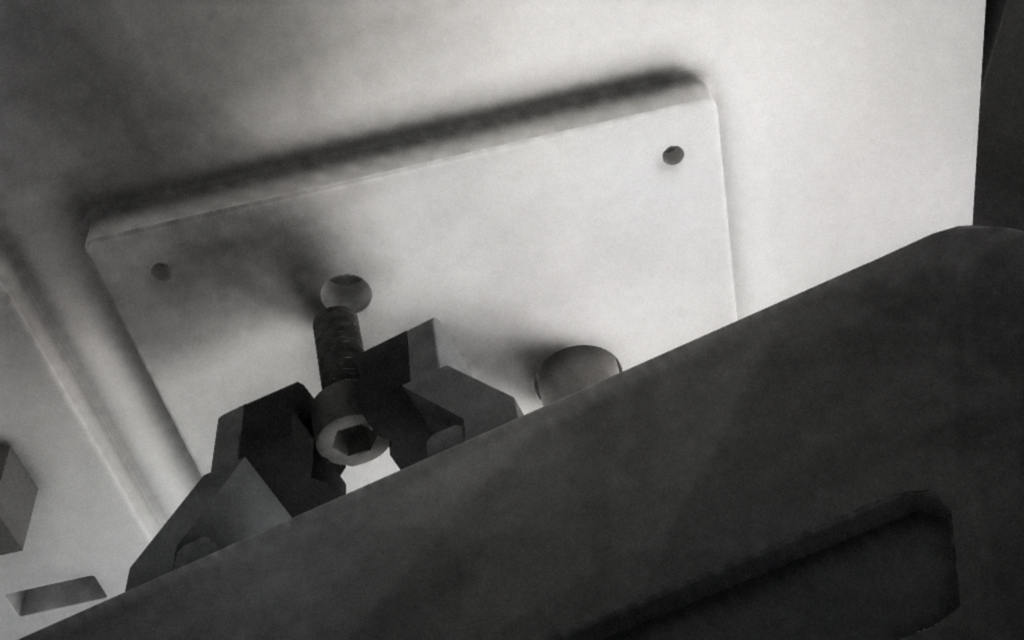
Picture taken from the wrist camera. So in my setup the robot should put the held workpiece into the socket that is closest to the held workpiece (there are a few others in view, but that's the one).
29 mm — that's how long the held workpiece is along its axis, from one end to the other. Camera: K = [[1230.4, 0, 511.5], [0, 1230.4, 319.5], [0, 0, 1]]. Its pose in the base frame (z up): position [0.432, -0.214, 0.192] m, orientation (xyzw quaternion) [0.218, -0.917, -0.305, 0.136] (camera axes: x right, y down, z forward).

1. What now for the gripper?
Swing the held workpiece's tail end 5.9° left and 5.1° to the near side, pivoting on its leading end. Move the held workpiece 2 mm right and 4 mm to the near side. Then push it straight in.

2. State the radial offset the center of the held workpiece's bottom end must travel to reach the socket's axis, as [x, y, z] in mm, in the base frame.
[-0.2, -4.3, 0.0]

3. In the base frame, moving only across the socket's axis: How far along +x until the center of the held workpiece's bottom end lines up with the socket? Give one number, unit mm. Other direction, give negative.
0

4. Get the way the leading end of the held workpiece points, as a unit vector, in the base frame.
[0.13, -0.04, -0.99]
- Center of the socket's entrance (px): (346, 295)
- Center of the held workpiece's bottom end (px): (335, 321)
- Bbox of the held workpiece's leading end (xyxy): [312, 305, 358, 338]
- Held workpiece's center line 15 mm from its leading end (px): (345, 381)
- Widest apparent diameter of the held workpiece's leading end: 46 px
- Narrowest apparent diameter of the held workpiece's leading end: 33 px
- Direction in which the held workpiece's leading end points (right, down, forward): [-0.21, -0.68, 0.70]
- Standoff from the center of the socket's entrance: 3 mm
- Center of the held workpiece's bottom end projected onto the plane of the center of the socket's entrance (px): (335, 312)
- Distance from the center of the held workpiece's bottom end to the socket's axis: 4 mm
